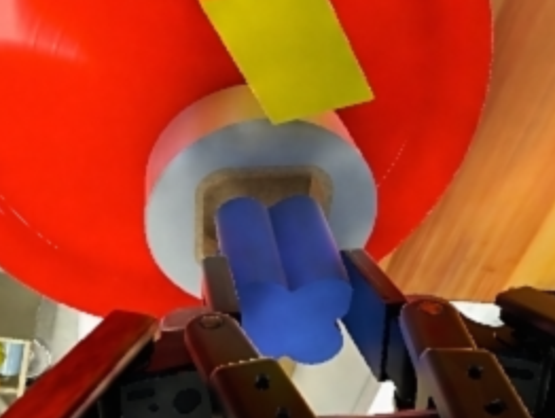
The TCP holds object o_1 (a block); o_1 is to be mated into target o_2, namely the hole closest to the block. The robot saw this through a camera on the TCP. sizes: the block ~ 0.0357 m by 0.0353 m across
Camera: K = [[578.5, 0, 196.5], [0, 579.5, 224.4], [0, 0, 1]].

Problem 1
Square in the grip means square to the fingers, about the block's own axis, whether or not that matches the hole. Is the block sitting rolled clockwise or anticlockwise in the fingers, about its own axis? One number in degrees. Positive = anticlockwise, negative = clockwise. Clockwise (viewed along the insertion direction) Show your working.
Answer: Across its leading end, its midline runs from (213, 240) to (317, 237)
Square in the fingers, that would run from (213, 241) to (317, 236)
So it's rolled about 2° clockwise
So: -2
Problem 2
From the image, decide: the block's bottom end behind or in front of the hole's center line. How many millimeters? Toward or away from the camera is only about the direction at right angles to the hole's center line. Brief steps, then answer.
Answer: Leading end at (266, 238), hole at (261, 224)
Gap along the axis ≈ 3.4 mm
Pushed straight in, it lands at (264, 232)
Its miss has a component of 8.5 px away from the viewer
Scale that way ≈ 2.31 px/mm
Offset = 8.5 / 2.31 = 3.7 mm
So: Behind, 3.7 mm
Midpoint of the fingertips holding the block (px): (281, 280)
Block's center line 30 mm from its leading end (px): (282, 302)
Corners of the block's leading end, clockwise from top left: (215, 196), (325, 193), (310, 276), (212, 279)
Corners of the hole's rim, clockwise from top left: (204, 174), (328, 172), (312, 268), (201, 271)
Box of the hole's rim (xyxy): [201, 172, 328, 271]
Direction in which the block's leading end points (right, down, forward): [-0.06, -0.61, 0.79]
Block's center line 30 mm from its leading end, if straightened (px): (282, 301)
